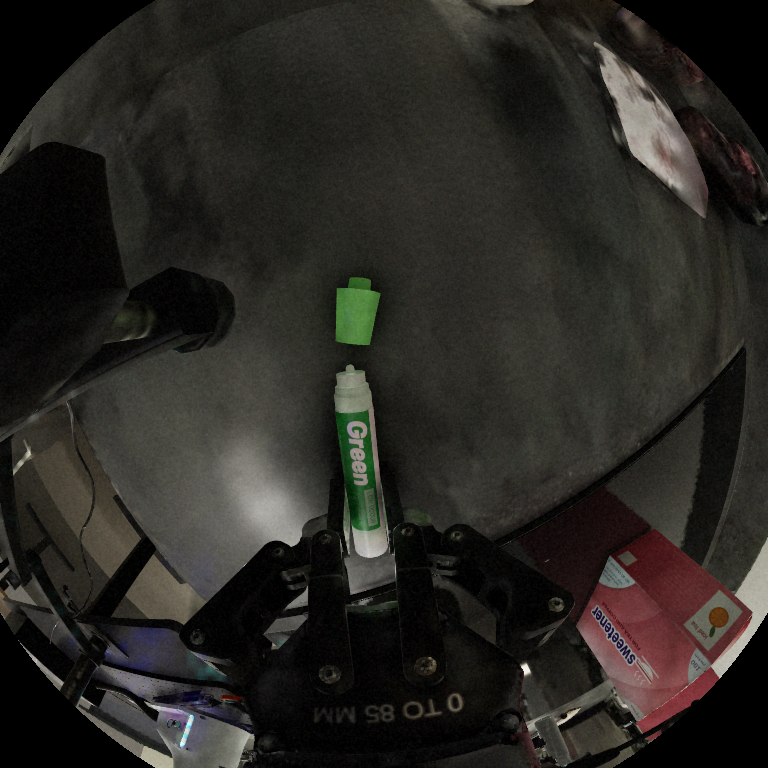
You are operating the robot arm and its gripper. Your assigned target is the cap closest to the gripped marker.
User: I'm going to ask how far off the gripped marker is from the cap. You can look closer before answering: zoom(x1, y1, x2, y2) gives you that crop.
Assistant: zoom(280, 320, 430, 470)
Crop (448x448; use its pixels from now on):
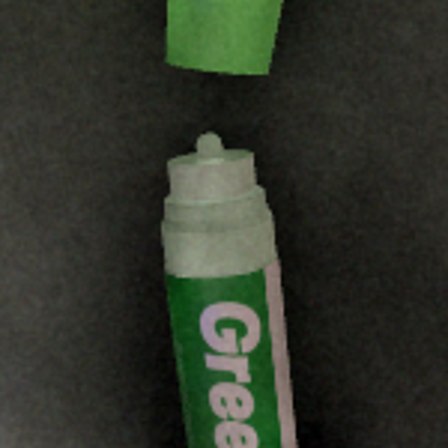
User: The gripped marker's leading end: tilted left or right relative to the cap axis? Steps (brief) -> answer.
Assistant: Leading end at (208, 132)
50 mm back along its center line: (241, 437)
If it were straight, that would be at (179, 432)
The difference has a component of 61.3 px right
At about 6.1 px/mm, that's 61.3 / 6.1 = 10.0 mm
Its tail end leans asin(10.0 / 50) = 12° that way, so its leading end points left
So: left
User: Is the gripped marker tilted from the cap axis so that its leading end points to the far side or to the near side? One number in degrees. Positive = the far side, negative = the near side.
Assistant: 2
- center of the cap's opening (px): (217, 67)
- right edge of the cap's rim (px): (263, 72)
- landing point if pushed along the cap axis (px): (215, 66)
